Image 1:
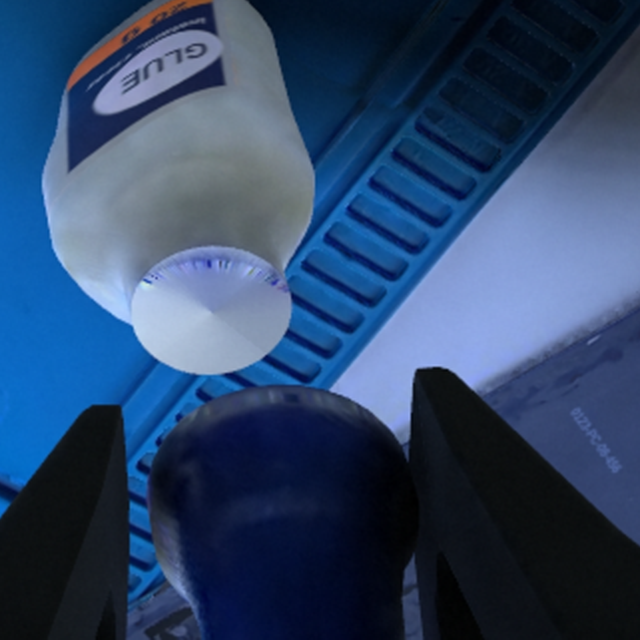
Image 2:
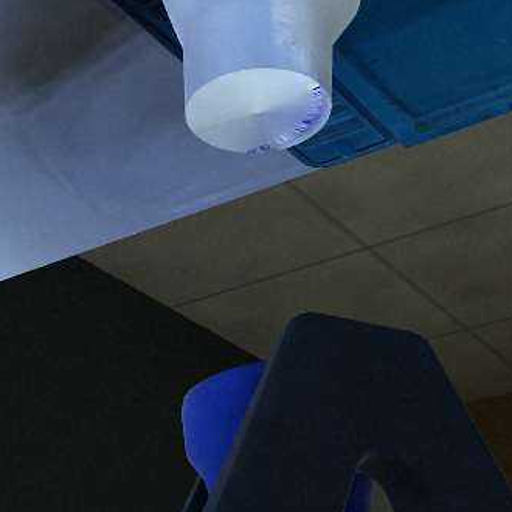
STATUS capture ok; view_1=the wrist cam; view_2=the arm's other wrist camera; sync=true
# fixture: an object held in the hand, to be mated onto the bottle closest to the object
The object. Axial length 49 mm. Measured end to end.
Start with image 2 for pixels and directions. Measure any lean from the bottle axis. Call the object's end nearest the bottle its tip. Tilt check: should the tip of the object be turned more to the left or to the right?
right
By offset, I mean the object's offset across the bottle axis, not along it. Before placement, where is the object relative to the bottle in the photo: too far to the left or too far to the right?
It's too far to the right.
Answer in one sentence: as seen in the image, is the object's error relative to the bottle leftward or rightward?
Its error is rightward.
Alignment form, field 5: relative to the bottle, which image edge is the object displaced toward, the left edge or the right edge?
Right edge
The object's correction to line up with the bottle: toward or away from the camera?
Toward
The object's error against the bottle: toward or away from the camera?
Away
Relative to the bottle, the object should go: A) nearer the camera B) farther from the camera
A
